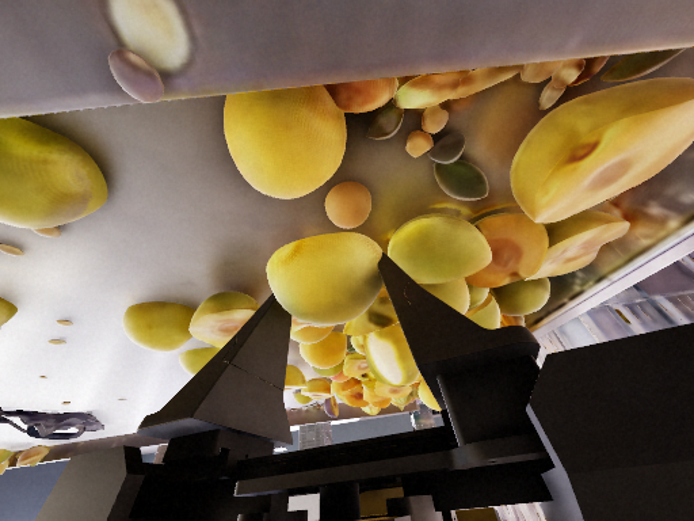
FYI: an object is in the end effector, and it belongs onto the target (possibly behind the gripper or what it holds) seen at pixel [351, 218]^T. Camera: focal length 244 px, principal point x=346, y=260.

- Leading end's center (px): x=326, y=268
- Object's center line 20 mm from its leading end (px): x=330, y=299
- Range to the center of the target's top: 15.3 cm
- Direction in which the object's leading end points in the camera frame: [-0.14, -0.79, 0.60]
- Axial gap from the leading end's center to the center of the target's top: 30.7 mm
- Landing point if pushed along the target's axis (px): x=323, y=228

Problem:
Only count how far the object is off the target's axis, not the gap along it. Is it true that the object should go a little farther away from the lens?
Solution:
No

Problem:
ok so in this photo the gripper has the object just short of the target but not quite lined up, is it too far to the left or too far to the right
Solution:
too far to the left

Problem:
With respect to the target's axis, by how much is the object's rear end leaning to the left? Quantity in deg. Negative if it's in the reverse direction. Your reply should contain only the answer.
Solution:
-0.7
